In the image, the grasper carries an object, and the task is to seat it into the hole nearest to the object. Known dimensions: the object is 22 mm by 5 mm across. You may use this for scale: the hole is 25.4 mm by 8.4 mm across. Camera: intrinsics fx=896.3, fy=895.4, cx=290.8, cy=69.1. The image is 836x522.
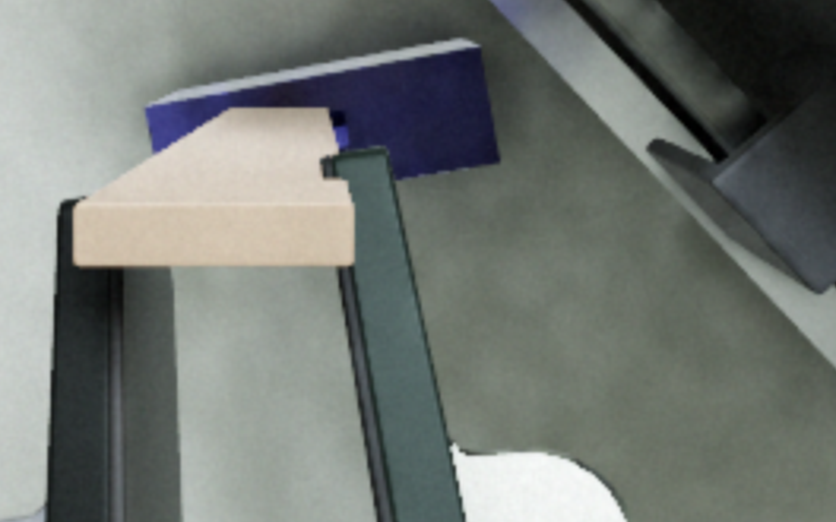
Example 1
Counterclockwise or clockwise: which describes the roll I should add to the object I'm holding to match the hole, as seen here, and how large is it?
Counterclockwise, 10°.
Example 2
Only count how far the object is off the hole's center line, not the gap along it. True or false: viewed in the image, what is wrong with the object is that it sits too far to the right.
False
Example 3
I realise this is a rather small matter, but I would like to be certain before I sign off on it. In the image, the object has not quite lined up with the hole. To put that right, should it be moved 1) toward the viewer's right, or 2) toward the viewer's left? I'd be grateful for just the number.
1
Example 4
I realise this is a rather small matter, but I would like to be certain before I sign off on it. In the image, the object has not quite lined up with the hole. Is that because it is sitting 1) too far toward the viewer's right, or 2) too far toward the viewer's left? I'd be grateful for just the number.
2
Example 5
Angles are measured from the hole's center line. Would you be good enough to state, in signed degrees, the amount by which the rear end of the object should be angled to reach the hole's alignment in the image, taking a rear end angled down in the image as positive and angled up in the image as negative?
+3°
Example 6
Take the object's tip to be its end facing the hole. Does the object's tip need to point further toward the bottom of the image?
No
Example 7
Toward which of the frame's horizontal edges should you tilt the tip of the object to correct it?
Toward the top edge
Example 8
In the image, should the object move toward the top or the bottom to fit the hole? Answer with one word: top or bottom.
bottom
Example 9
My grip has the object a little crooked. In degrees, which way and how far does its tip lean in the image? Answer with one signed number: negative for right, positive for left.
3°
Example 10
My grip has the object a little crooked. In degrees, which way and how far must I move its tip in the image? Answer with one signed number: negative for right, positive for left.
-3°
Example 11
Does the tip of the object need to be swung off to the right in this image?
Yes.
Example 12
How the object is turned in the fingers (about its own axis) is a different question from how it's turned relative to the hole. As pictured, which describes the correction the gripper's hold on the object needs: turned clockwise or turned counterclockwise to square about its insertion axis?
It needs to be turned counterclockwise.
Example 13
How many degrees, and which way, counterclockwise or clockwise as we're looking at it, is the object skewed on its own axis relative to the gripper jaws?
9 degrees clockwise
